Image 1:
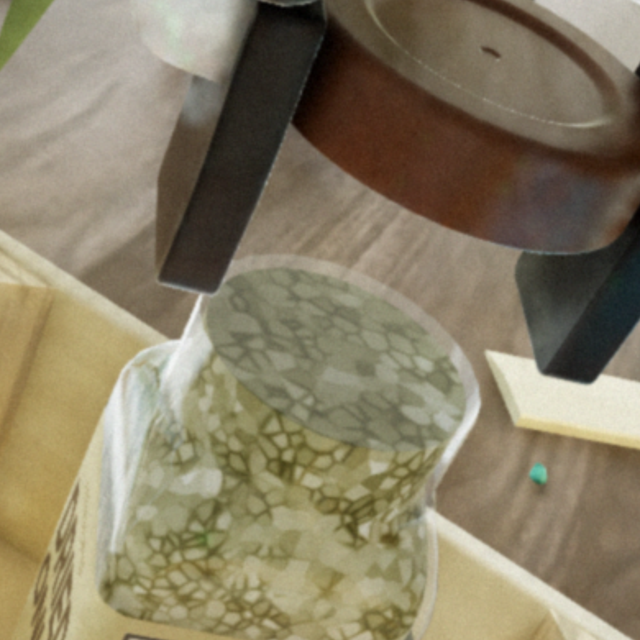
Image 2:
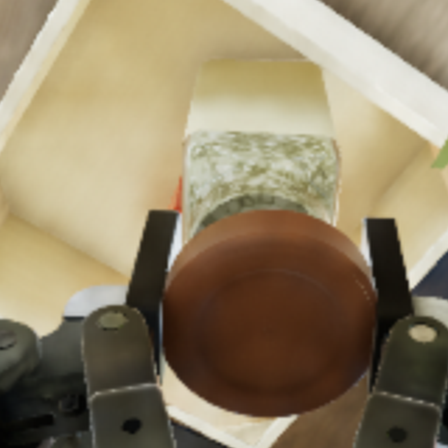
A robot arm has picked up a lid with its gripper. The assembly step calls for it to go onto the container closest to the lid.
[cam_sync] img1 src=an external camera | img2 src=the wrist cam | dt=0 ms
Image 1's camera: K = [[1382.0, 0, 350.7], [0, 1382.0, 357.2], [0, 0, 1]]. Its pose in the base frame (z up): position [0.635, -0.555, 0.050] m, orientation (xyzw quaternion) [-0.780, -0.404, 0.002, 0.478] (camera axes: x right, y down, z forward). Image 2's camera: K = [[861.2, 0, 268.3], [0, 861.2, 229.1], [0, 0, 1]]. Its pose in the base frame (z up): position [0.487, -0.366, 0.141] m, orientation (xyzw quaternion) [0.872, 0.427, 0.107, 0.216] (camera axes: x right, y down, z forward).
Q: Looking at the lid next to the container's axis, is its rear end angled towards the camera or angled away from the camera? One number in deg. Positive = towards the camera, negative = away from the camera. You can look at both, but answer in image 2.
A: -0.5
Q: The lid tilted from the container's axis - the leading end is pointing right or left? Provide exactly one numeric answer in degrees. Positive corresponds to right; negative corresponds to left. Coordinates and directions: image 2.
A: -0.1
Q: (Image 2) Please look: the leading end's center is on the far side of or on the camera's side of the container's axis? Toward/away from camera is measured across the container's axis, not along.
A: camera's side
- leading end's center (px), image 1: (448, 135)
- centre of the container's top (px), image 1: (344, 345)
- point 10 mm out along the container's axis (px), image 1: (376, 281)
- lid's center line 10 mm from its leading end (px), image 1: (487, 59)
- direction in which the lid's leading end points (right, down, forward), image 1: [-0.39, 0.74, 0.55]
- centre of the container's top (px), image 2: (259, 259)
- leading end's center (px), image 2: (269, 302)
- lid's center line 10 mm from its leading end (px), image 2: (269, 329)
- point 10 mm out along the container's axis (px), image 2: (259, 281)
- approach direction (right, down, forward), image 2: [0.00, -0.47, 0.88]
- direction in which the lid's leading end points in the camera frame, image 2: [0.00, -0.48, 0.88]
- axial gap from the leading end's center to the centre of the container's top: 27.8 mm
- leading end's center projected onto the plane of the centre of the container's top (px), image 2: (269, 239)
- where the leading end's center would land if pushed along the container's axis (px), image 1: (354, 321)
